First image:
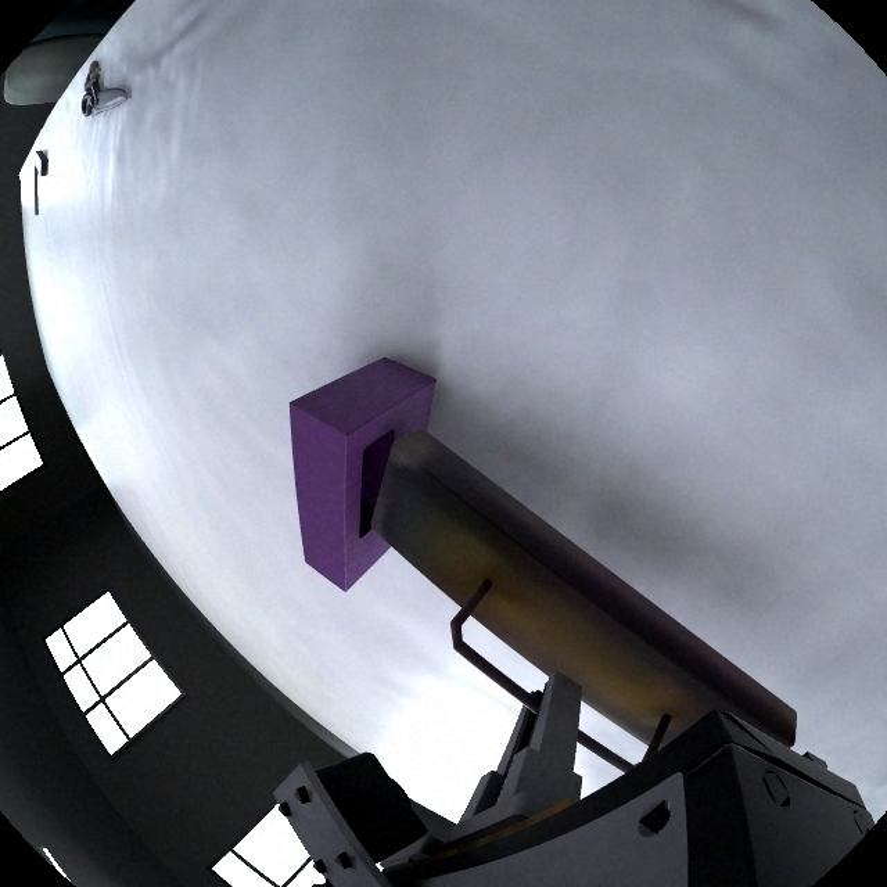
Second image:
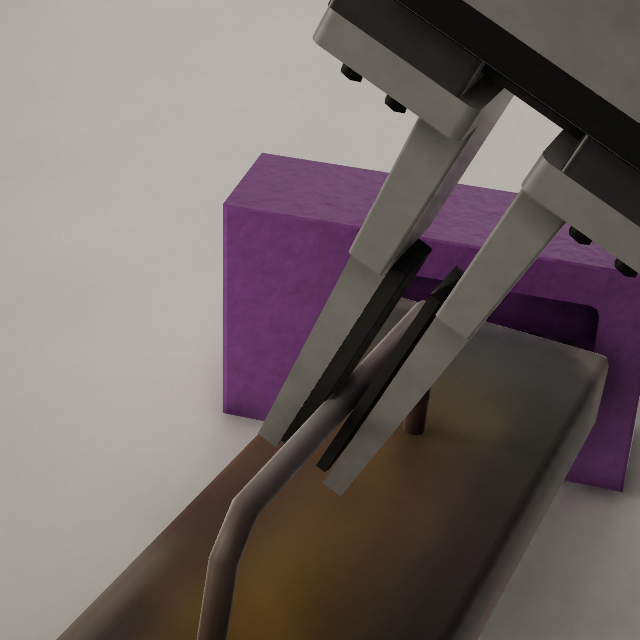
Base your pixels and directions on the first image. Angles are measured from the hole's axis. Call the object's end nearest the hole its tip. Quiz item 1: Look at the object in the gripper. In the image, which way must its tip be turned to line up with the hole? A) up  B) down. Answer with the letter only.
B
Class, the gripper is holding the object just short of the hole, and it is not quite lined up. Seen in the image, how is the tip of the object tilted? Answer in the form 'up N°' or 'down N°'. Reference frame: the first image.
up 10.1°
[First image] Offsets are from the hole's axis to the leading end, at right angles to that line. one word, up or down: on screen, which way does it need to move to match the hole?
down
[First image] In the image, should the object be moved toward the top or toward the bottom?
Bottom
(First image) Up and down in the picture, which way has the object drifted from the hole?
Up
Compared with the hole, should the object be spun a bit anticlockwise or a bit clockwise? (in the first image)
anticlockwise
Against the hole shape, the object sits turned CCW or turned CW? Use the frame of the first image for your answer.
CW
